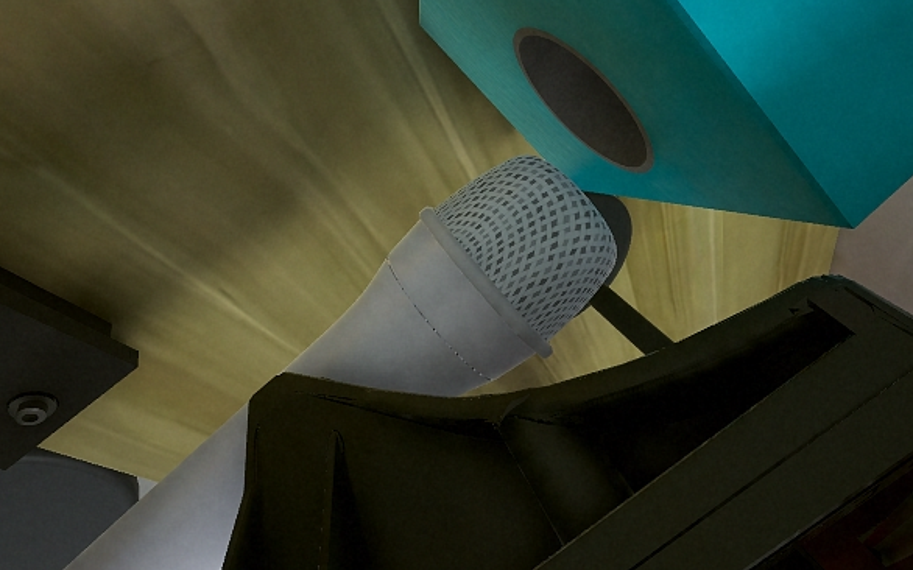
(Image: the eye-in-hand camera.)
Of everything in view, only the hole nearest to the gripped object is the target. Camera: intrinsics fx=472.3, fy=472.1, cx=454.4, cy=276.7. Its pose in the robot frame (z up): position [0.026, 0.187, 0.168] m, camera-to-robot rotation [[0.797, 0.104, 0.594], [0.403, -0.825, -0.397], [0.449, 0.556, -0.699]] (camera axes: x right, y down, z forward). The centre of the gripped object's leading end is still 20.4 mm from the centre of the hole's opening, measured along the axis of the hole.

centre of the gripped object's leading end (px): [578, 199]
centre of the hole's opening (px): [580, 105]
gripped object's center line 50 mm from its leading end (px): [433, 323]
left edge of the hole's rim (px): [519, 45]
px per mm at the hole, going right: 3.6
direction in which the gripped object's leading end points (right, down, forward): [0.75, -0.65, -0.09]
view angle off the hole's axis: 72°
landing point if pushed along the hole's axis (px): [636, 141]
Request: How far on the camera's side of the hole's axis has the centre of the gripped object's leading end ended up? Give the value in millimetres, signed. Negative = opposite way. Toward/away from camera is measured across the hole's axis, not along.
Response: 11.1
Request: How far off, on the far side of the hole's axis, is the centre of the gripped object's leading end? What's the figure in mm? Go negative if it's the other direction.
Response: -11.1
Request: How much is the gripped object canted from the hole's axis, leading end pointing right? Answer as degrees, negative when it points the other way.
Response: 4
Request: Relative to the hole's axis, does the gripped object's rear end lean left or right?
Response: left
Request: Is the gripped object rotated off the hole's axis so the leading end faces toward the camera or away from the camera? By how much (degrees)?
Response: away, 1°
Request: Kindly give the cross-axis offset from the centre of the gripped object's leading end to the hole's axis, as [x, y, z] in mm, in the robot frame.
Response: [-4.0, 1.8, -20.2]
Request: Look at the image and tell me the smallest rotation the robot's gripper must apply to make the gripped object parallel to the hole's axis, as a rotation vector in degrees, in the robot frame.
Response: [-2, 1, 4]
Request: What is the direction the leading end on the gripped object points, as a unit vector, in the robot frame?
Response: [0.48, 0.88, 0.04]
